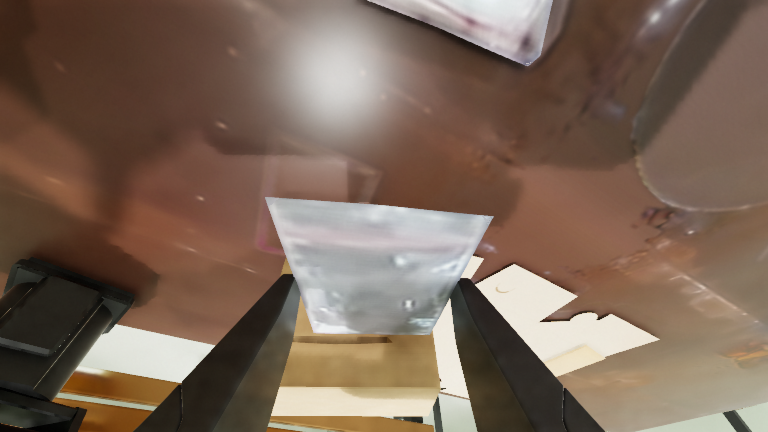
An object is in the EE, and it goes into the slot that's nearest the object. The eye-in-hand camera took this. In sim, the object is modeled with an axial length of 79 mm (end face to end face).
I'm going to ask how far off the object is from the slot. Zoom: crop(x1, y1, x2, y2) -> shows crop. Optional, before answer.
crop(220, 132, 520, 432)
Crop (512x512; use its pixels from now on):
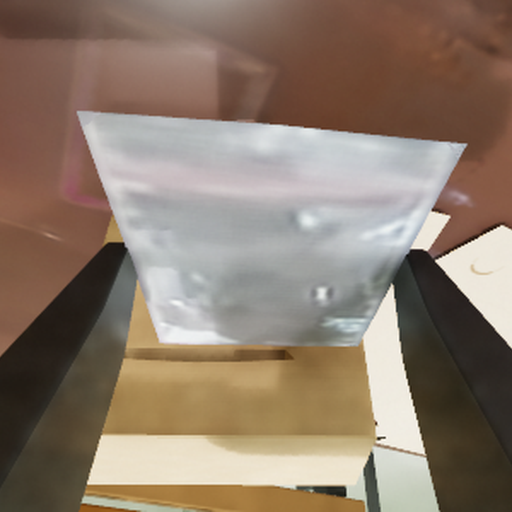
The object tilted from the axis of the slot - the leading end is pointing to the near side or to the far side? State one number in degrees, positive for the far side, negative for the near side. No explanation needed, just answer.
+7.2
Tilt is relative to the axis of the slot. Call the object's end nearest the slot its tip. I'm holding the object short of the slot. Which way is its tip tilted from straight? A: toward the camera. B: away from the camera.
B
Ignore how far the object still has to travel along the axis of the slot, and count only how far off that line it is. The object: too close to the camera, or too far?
Too close
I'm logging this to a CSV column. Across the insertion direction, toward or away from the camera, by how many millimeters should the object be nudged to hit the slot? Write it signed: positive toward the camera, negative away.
-6.8
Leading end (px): [259, 343]
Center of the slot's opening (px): [202, 355]
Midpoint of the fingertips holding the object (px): [271, 254]
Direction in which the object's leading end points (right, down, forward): [-0.04, 0.66, 0.75]
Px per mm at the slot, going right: 3.8
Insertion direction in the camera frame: [-0.04, 0.75, 0.66]
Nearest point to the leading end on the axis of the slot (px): [198, 324]
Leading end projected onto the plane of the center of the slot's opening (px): [259, 374]
